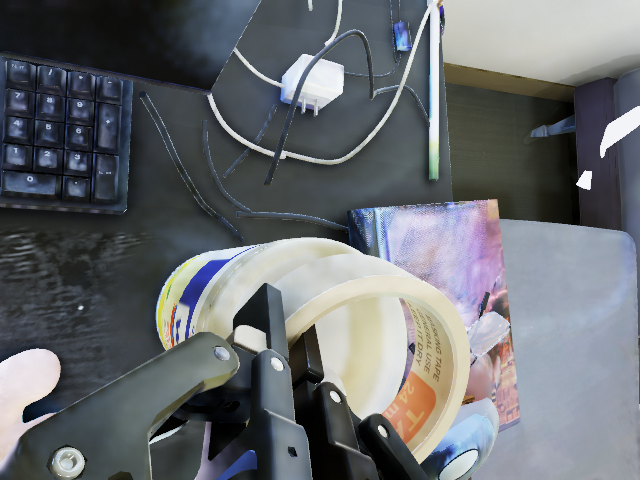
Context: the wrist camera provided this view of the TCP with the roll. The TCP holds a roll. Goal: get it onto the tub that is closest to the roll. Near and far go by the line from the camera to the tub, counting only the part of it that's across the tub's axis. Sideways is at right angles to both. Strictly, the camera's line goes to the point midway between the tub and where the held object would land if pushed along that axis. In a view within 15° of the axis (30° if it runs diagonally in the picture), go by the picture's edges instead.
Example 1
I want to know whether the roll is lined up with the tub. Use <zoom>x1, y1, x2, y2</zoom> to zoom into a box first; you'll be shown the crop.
<zoom>140, 100, 520, 480</zoom>
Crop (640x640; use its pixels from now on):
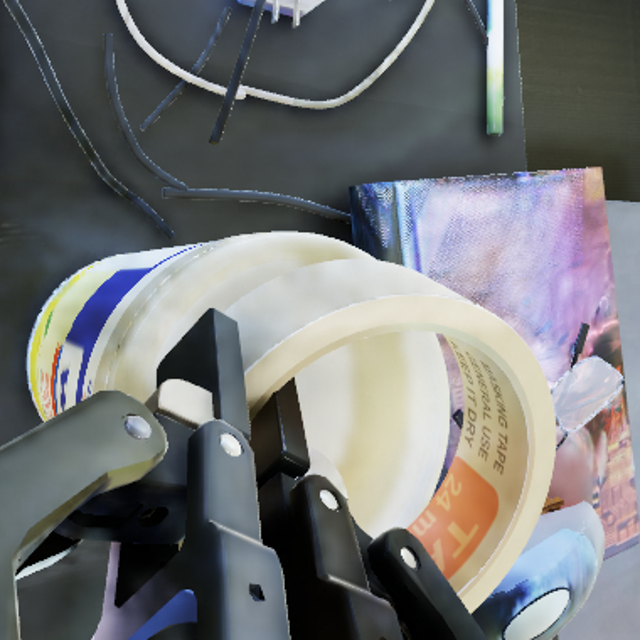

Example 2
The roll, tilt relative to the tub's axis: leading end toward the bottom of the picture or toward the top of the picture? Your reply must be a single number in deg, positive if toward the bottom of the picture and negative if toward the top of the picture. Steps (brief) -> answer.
Leading end at (332, 438)
20 mm back along its center line: (366, 477)
If it were straight, that would be at (371, 453)
The difference has a component of 24.4 px toward the bottom of the picture
At about 4.35 px/mm, that's 24.4 / 4.35 = 5.6 mm
Its back end leans asin(5.6 / 20) = 16° that way, so its leading end points toward the top of the picture
So: -16

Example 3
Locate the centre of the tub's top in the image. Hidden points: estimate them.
(298, 420)

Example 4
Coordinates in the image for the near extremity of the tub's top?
(126, 354)

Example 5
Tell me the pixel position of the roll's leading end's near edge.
(167, 378)

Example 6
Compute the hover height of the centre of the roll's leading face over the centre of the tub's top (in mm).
20.7 mm

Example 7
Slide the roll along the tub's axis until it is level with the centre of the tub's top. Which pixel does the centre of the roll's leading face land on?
(299, 425)

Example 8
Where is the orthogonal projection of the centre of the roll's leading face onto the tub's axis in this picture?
(332, 433)
